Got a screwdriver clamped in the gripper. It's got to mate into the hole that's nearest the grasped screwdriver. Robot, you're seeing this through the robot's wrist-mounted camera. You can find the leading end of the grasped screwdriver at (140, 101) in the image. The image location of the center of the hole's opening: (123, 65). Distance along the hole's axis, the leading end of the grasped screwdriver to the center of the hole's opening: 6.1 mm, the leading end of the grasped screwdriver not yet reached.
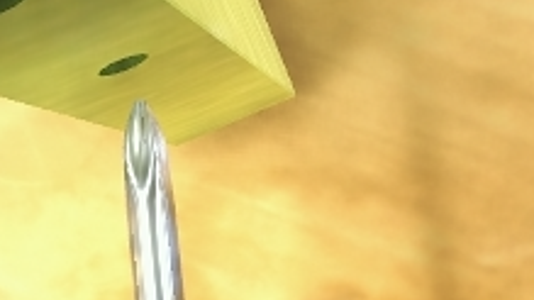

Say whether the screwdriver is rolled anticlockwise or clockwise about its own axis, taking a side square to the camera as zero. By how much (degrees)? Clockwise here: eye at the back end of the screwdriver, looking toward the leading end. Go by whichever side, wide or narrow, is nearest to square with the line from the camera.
19° anticlockwise

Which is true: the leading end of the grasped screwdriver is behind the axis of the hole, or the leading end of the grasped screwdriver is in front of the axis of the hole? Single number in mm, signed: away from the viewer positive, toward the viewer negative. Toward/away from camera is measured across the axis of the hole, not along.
-4.4
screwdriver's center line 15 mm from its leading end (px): (152, 220)
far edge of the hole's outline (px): (125, 70)
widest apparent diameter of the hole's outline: 53 px
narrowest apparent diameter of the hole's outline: 12 px
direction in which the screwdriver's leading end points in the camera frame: [-0.10, -0.99, 0.14]
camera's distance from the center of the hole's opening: 15.7 cm
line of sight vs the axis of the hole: 77°
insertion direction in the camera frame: [-0.35, -0.92, 0.14]
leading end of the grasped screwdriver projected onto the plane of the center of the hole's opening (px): (123, 56)
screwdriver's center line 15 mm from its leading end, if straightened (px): (183, 212)
